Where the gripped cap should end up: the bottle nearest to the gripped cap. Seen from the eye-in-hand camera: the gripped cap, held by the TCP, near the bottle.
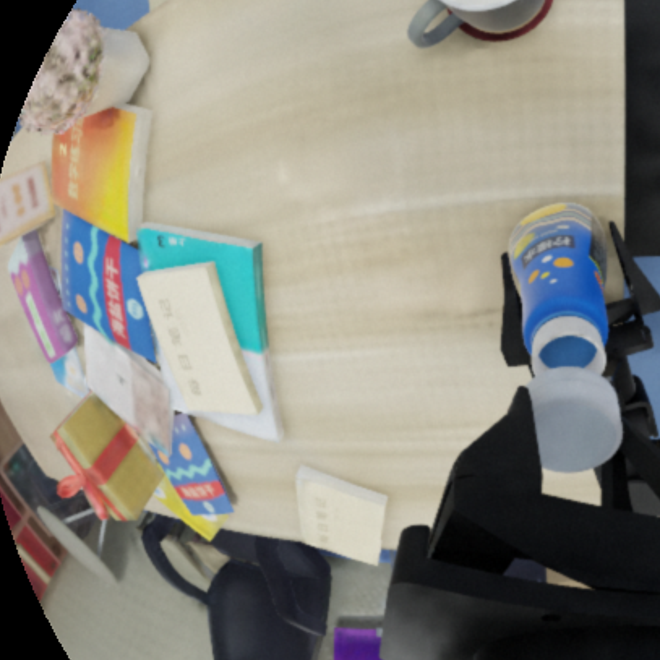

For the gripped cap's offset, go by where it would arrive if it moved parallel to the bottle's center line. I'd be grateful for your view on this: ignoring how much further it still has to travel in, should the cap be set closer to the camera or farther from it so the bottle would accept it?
closer

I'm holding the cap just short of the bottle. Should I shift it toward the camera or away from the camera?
I should shift it toward the camera.

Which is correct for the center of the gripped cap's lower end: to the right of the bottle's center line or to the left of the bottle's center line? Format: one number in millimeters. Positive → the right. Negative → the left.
-2.3
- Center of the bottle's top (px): [569, 363]
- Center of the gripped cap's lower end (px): [568, 406]
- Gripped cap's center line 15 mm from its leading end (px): [569, 430]
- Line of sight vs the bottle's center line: 33°
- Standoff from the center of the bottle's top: 28.6 mm
